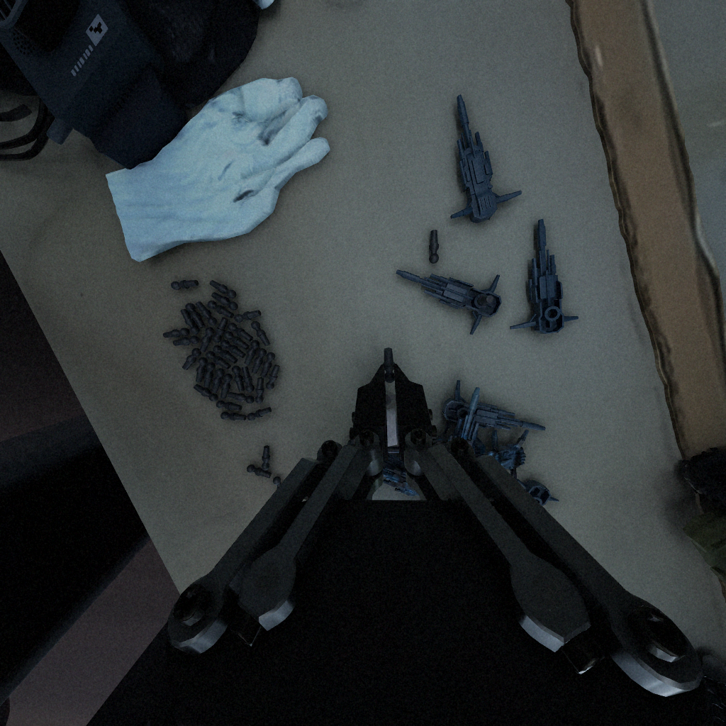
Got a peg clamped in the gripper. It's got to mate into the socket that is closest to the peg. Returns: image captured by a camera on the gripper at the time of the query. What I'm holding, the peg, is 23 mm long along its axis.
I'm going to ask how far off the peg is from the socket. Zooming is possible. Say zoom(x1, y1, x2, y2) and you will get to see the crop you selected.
zoom(350, 310, 450, 410)
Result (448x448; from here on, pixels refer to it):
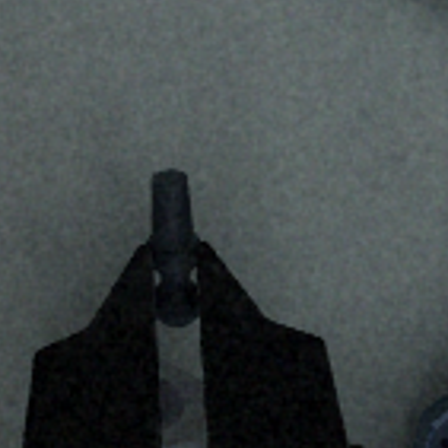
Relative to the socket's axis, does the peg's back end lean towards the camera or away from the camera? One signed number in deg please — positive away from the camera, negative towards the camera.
+0.9
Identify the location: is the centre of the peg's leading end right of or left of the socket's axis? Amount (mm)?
6.2 mm right
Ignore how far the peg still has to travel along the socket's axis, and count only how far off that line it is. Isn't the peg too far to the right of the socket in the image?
Yes
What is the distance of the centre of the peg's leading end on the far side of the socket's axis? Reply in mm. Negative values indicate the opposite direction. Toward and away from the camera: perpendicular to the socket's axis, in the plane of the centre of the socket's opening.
+3.1
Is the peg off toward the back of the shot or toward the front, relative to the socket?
Toward the back
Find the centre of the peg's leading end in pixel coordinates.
(178, 323)
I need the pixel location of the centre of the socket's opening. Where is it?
(140, 404)
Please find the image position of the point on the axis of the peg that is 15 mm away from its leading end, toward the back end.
(172, 231)
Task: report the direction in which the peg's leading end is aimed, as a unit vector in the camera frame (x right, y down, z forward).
[0.11, 0.87, 0.49]
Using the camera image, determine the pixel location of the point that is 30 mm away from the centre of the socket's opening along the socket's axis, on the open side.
(124, 224)
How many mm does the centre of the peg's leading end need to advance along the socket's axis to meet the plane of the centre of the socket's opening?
11.5 mm
